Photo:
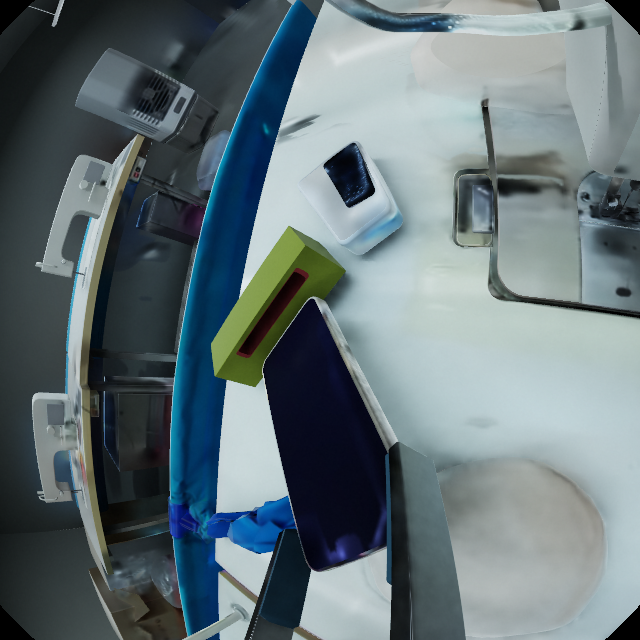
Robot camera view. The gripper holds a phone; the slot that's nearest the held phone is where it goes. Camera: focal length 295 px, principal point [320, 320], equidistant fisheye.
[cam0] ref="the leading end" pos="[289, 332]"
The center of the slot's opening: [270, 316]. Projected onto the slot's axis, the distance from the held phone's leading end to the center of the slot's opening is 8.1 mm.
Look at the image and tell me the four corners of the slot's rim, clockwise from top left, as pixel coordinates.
[294, 271], [307, 277], [250, 355], [238, 351]
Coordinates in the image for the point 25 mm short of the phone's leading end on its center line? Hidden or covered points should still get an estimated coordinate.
[296, 355]
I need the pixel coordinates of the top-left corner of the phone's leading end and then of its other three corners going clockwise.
[308, 295], [320, 301], [273, 364], [263, 361]
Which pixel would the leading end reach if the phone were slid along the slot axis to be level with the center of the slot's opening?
[287, 326]
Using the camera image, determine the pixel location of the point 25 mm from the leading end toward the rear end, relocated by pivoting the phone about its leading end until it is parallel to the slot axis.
[299, 355]
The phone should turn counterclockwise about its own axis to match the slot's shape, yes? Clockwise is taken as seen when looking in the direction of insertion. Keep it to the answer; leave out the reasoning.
no
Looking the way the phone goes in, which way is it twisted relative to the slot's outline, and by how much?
Counterclockwise, 4°
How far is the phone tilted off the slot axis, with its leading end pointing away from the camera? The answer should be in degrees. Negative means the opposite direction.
+1
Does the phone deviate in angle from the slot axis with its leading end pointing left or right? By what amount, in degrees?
right, 5°
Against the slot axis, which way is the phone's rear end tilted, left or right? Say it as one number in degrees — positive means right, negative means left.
-5
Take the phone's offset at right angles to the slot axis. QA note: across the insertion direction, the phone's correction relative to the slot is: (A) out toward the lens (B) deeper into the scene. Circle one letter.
A
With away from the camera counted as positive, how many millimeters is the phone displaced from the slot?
14.8 mm
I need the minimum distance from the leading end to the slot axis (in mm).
17.2 mm
